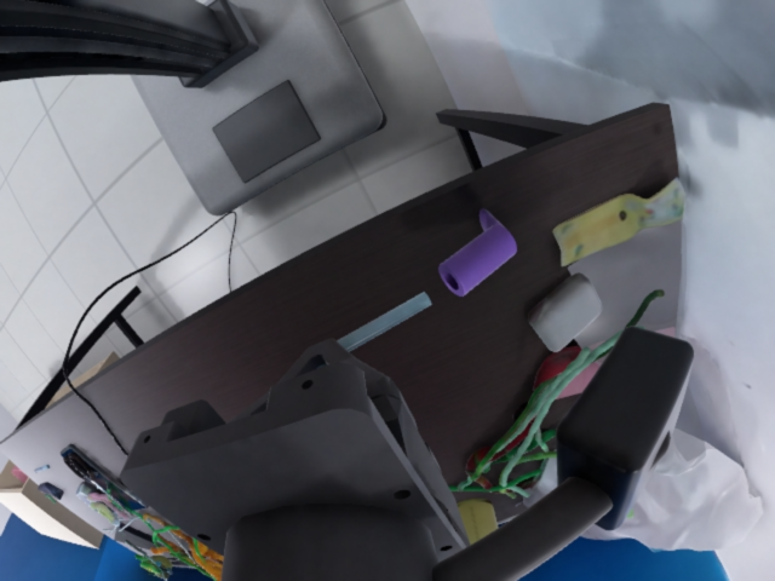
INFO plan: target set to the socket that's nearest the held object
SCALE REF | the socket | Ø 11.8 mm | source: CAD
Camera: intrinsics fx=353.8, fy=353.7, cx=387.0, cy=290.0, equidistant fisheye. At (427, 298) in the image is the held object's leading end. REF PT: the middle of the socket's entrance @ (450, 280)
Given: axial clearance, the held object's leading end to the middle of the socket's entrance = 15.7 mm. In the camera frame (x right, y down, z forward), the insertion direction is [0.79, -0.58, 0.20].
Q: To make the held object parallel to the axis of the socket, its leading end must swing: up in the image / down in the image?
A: up

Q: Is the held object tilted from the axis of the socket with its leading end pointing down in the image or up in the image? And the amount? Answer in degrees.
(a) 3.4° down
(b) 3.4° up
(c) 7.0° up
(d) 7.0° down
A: d
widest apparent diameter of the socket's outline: 22 px
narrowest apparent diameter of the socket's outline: 8 px
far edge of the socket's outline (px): (447, 283)
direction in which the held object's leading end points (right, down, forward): [0.86, -0.48, 0.19]
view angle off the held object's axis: 74.3°
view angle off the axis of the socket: 69.3°
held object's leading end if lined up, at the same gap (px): (427, 298)
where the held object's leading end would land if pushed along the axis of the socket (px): (450, 280)
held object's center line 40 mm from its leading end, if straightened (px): (362, 346)
